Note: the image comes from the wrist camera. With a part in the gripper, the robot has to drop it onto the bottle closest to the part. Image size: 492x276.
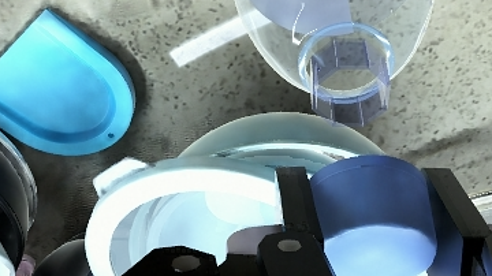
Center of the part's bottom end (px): [364, 193]
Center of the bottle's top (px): [350, 97]
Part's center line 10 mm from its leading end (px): [368, 228]
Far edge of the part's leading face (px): [369, 226]
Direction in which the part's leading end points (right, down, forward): [-0.02, -0.77, 0.63]
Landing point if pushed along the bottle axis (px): [347, 79]
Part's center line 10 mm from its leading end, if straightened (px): [368, 223]

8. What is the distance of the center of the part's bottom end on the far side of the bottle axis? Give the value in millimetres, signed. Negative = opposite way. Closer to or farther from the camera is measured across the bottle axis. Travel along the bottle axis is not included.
-6.7

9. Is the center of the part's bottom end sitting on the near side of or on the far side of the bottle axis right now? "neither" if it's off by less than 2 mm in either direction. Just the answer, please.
Near side

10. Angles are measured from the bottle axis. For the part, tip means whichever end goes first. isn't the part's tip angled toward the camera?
yes

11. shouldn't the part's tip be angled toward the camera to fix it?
no
